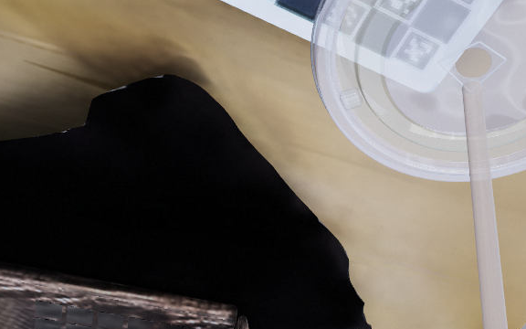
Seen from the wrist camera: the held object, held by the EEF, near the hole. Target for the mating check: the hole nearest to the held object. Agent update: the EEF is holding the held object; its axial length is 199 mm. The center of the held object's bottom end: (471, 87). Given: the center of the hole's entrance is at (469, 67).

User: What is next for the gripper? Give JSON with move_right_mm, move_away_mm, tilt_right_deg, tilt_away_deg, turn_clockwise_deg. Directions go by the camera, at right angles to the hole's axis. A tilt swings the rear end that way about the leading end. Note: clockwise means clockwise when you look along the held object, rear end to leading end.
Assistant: {"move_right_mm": 0.1, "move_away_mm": 2.9, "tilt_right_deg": 1, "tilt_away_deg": 0, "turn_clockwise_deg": 0}
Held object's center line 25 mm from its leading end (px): (477, 145)
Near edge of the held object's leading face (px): (470, 79)
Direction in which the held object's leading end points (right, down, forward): [0.02, -0.84, 0.55]
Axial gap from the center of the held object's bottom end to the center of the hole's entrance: 13.4 mm
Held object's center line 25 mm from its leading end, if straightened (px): (478, 144)
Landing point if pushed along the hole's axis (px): (468, 59)
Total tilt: 0.9°
